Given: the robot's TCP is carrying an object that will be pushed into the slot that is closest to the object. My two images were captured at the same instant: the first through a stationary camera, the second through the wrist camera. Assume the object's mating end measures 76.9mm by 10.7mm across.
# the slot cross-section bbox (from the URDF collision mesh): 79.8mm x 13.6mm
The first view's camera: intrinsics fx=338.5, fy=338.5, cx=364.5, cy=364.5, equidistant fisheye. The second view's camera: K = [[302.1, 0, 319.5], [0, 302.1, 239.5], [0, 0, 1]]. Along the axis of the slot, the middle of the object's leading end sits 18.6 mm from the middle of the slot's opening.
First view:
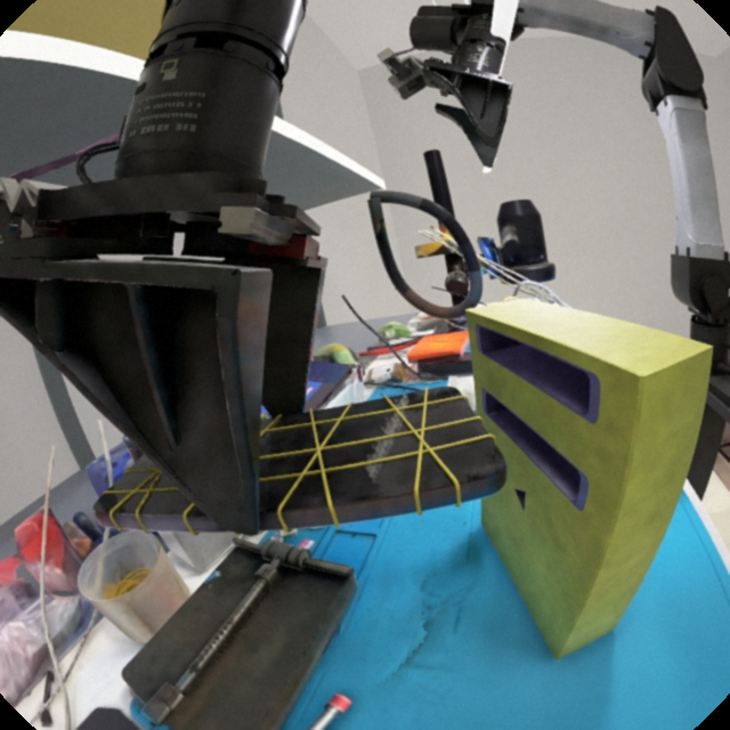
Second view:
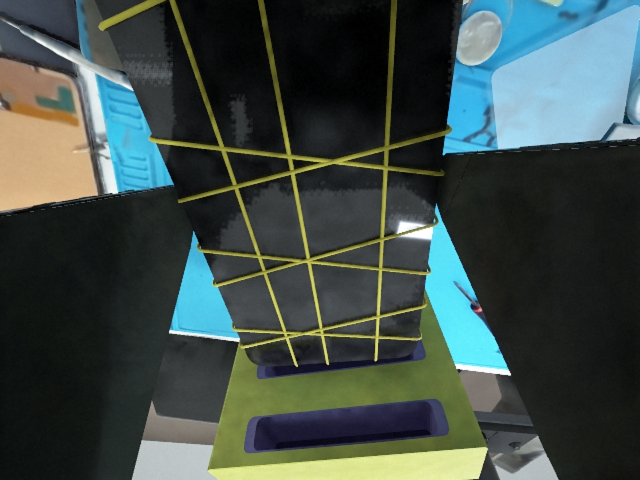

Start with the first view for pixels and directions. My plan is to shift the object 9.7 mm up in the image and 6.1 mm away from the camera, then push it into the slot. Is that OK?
Not yet. That move goes the wrong way. Tilt the object's back end 3° down in the image and 5° towards the camera, pivoting on its leading end. Move the object 9.7 mm down in the image and 6.1 mm away from the camera. Then slide it straight in.
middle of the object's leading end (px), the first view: (481, 424)
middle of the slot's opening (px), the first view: (523, 436)
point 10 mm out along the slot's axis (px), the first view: (502, 443)
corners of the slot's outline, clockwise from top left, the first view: (484, 389), (581, 474), (576, 505), (486, 413)
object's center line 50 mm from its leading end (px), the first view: (354, 450)
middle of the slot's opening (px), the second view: (337, 356)
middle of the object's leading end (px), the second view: (332, 356)
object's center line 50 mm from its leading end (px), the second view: (321, 277)
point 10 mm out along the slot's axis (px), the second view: (334, 345)
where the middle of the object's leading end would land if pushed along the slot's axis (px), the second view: (339, 377)
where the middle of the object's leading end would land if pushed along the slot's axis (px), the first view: (523, 412)
